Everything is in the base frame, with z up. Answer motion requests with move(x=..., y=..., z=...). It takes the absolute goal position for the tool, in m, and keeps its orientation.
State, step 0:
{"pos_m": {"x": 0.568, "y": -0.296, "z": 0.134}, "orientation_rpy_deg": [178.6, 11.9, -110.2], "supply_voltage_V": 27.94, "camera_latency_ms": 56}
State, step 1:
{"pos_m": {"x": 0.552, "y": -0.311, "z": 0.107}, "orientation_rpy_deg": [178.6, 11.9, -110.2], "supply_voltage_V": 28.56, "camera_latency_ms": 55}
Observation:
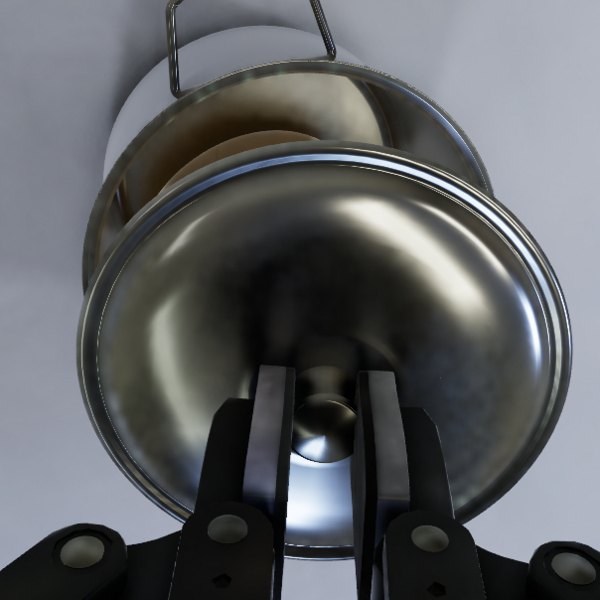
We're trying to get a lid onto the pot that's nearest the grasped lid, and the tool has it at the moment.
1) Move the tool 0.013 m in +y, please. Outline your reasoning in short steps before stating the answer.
Now at {"x": 0.552, "y": -0.311, "z": 0.107}
Move by {"x": 0.000, "y": 0.013, "z": 0.000}
x: 0.552 + 0.000 = 0.552
y: -0.311 + 0.013 = -0.298
z: 0.107 + 0.000 = 0.107
Final answer: move(x=0.552, y=-0.298, z=0.107)

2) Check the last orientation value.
[178.6, 11.9, -110.2]

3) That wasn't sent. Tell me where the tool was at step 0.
{"x": 0.568, "y": -0.296, "z": 0.134}

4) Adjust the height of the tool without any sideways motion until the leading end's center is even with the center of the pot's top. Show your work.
Now at {"x": 0.552, "y": -0.311, "z": 0.107}
Move by {"x": 0.000, "y": 0.000, "z": -0.029}
x: 0.552 + 0.000 = 0.552
y: -0.311 + 0.000 = -0.311
z: 0.107 - 0.029 = 0.078
Final answer: move(x=0.552, y=-0.311, z=0.078)
